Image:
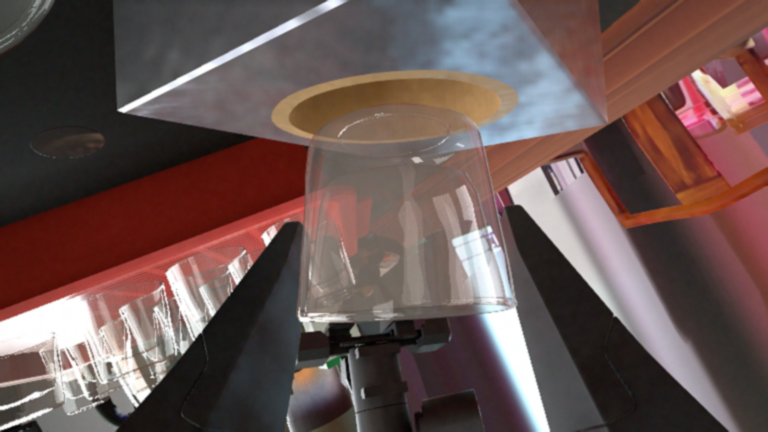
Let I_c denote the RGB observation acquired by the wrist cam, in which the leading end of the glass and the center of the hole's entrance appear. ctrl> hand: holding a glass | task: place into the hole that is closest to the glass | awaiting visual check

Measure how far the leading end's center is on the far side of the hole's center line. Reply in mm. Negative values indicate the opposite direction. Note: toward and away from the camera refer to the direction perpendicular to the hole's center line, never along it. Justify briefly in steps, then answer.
Leading end at (395, 135), hole at (394, 117)
Gap along the axis ≈ 4.2 mm
Pushed straight in, it lands at (394, 119)
Its miss has a component of 2.5 px farther from the camera
Scale that way ≈ 1.0 px/mm
Offset = 2.5 / 1.0 = 2.5 mm
Final answer: 2.5

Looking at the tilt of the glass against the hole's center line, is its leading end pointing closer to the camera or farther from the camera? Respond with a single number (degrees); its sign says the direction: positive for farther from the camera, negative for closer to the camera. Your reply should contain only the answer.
9

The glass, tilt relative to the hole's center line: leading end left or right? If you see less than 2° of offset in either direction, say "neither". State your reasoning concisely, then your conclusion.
Leading end at (395, 135)
30 mm back along its center line: (401, 243)
If it were straight, that would be at (402, 244)
The difference has a component of 1.0 px left
At about 3.75 px/mm, that's 1.0 / 3.75 = 0.3 mm
Its tail end leans asin(0.3 / 30) = 1° that way, so its leading end points right
Final answer: neither
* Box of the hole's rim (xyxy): [288, 78, 501, 140]
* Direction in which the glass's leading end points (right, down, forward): [-0.04, -0.98, 0.19]
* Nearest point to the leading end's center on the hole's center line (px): (395, 133)
